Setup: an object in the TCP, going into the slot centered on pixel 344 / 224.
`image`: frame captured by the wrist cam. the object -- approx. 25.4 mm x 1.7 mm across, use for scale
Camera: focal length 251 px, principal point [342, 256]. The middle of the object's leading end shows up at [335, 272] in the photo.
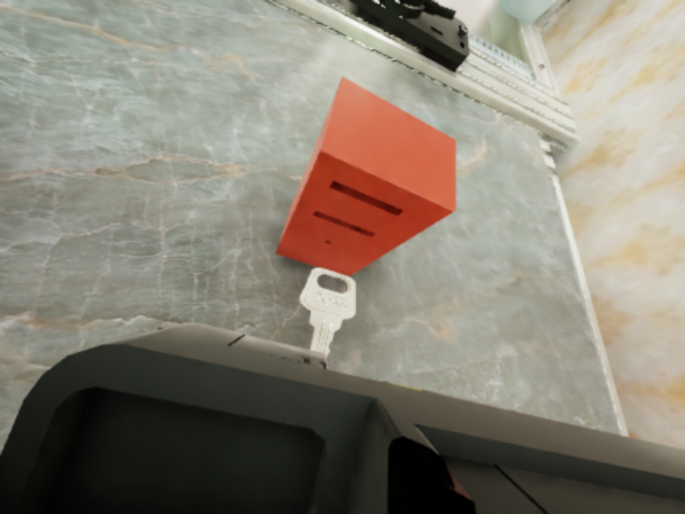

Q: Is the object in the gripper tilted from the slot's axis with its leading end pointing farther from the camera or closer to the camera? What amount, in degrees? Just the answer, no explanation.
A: 0 deg
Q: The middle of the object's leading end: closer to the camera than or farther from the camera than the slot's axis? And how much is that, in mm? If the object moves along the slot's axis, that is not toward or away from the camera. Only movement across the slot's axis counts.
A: 13 mm farther
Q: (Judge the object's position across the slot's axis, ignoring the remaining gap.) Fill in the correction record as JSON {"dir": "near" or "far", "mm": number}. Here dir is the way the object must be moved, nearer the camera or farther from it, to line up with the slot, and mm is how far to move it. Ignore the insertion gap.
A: {"dir": "near", "mm": 13}
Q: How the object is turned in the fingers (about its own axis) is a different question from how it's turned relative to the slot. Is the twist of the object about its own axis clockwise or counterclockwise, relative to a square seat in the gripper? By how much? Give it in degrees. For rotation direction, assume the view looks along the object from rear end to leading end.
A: 12 deg clockwise
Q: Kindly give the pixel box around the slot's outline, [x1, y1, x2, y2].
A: [312, 210, 375, 237]
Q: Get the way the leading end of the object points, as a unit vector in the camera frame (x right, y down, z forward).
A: [0.18, -0.90, 0.40]
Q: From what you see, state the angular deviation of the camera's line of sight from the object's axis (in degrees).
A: 70
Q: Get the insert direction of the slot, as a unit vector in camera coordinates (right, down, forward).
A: [0.18, -0.90, 0.40]
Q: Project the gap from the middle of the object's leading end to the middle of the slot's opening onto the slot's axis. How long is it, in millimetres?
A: 17 mm
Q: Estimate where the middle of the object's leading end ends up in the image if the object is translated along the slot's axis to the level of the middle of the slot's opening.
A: [342, 238]
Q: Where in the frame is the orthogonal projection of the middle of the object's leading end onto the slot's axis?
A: [336, 261]
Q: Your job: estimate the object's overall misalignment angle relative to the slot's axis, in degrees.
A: 0
